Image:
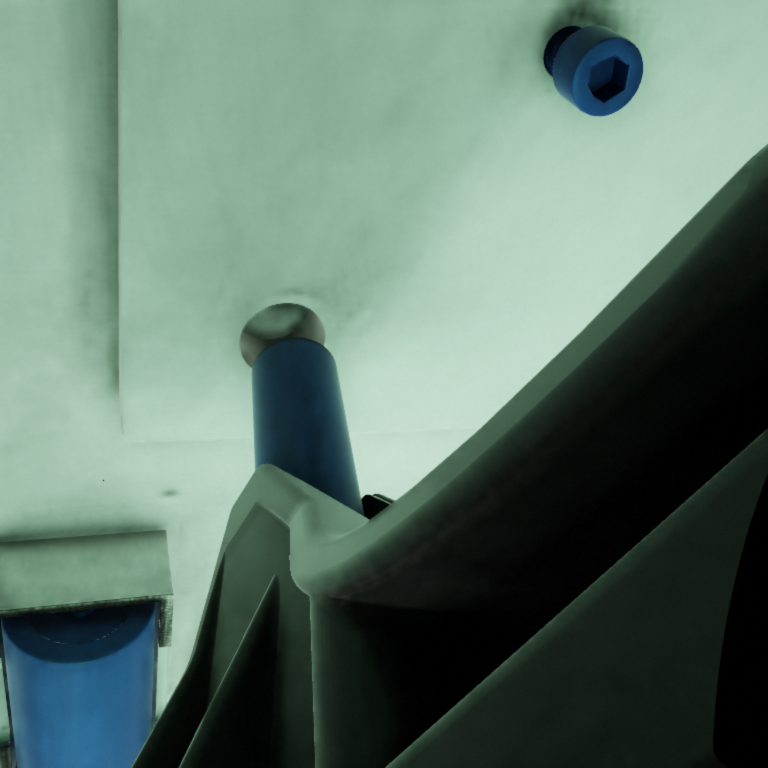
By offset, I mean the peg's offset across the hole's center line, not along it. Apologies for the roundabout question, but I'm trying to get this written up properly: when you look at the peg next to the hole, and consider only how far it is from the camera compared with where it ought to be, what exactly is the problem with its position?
It's too far from the camera
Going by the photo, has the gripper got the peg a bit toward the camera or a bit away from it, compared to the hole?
A bit away from the camera, 1 mm.
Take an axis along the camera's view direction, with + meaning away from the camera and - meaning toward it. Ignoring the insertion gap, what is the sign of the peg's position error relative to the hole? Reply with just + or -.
+
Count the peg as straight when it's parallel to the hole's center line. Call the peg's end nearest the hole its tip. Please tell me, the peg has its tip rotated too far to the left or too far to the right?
Too far to the right.
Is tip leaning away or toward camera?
away
